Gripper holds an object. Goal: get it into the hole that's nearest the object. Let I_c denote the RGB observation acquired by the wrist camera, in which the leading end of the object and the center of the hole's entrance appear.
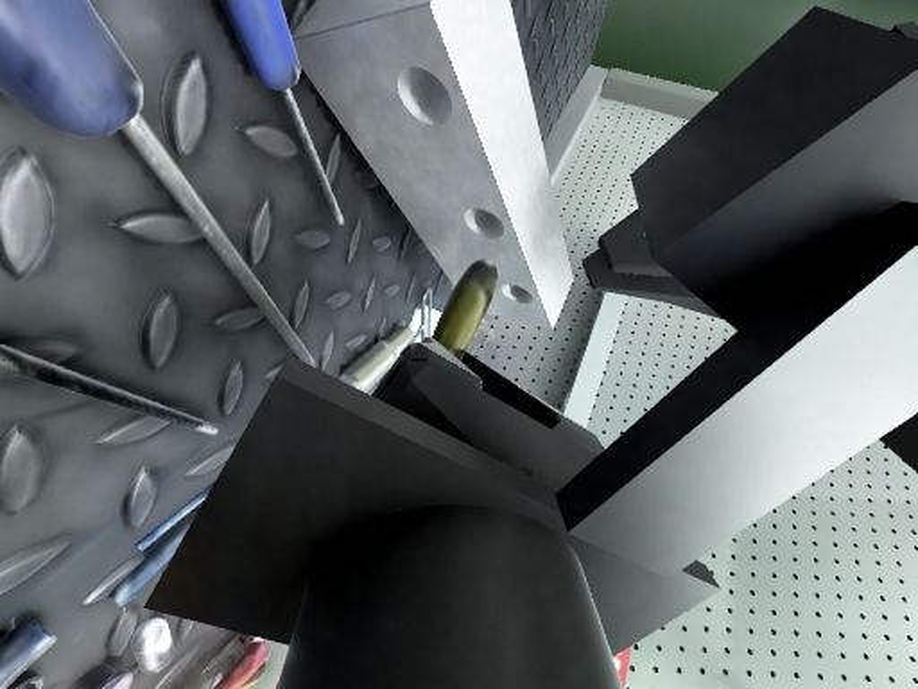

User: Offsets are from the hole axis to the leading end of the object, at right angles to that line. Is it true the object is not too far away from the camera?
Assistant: No

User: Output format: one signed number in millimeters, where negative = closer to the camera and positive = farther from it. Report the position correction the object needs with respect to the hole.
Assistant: -15

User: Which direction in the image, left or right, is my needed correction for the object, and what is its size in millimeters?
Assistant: Left, 10 mm

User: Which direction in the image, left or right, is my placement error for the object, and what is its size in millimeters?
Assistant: Right, 10 mm

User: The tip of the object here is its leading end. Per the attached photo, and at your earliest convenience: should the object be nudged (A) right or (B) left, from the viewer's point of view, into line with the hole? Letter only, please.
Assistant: B
